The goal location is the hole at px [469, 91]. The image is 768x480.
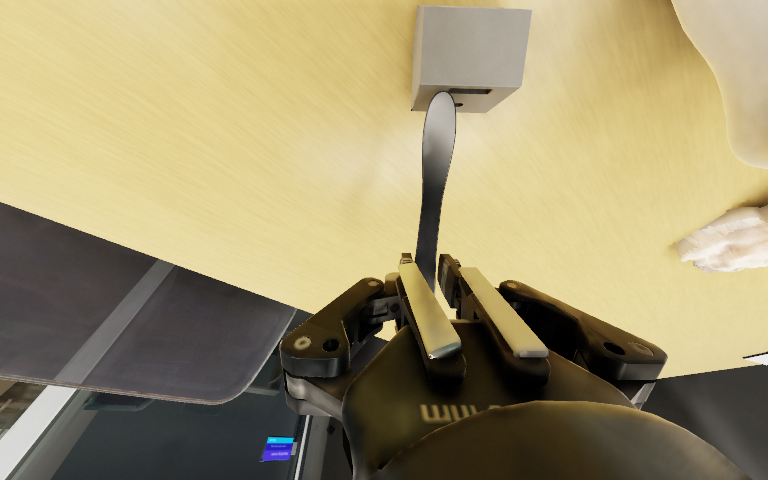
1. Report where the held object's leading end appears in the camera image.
[443, 90]
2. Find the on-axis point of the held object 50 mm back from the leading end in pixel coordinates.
[433, 180]
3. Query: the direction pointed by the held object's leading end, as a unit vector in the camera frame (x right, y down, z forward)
[0.04, -0.94, -0.33]
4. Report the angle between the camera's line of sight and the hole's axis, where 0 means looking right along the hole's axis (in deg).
70°
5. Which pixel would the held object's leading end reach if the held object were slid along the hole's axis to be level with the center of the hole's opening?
[443, 88]
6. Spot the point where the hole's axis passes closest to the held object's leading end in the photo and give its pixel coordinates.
[469, 93]
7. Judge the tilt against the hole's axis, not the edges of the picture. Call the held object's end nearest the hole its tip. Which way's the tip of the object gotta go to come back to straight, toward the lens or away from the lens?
Away
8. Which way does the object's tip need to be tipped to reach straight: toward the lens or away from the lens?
Away from the lens, by 7°.
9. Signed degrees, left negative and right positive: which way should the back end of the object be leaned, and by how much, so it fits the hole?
+2°
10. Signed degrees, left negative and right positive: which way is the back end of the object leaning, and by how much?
-2°
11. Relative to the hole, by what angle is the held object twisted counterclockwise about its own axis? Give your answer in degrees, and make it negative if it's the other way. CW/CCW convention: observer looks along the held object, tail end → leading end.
-1
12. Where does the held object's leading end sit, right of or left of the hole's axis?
Left
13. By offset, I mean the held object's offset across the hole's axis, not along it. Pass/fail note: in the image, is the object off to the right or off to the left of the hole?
Off to the left
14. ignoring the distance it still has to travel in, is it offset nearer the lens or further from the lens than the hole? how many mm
nearer the lens, 7.1 mm
